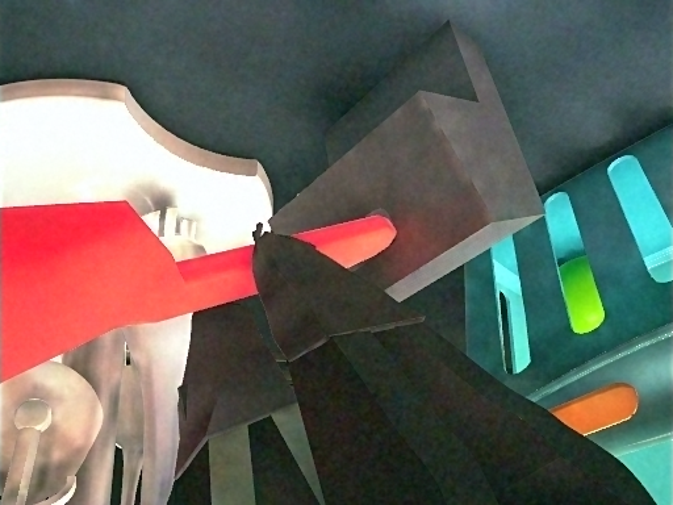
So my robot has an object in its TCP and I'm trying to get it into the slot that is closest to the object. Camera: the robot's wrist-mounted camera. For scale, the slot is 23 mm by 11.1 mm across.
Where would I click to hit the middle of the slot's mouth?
(362, 242)
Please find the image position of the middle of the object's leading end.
(380, 238)
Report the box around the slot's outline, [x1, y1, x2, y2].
[330, 208, 396, 274]
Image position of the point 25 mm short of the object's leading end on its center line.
(321, 250)
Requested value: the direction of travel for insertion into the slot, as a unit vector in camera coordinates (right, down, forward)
[0.61, -0.10, 0.79]
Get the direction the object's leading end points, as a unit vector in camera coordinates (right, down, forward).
[0.60, -0.13, 0.79]
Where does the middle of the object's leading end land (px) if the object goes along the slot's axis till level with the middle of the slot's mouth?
(385, 237)
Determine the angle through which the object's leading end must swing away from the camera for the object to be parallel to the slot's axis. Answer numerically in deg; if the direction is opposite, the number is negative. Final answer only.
0
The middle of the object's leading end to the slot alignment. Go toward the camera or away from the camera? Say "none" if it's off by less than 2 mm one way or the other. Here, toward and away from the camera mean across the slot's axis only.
Away
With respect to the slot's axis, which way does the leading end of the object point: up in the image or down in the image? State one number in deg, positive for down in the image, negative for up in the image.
-1
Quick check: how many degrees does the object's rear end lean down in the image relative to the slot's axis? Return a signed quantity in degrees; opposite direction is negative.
1
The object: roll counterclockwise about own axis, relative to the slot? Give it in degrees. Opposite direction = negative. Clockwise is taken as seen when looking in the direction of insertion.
5
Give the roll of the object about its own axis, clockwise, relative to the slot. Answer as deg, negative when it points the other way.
-5
